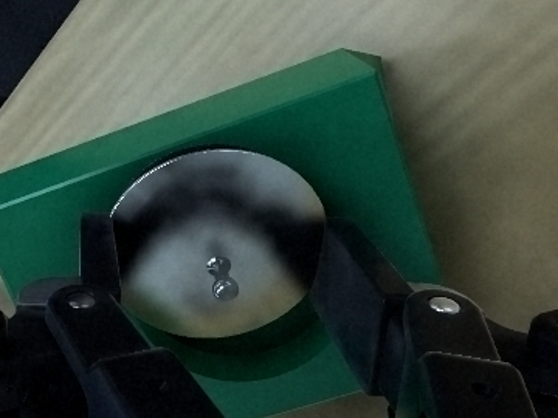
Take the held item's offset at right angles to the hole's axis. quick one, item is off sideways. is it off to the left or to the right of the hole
to the left
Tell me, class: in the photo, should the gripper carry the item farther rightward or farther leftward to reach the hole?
It should carry it farther rightward.
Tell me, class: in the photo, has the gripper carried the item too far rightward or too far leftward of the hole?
It has carried it too far leftward.
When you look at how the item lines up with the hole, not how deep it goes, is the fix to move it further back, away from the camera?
Yes
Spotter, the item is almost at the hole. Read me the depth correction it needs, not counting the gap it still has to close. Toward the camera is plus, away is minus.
-18.0 mm
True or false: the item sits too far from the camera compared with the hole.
False
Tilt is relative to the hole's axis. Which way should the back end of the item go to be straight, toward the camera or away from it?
Toward the camera, by 11°.
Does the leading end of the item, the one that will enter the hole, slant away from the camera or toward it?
toward
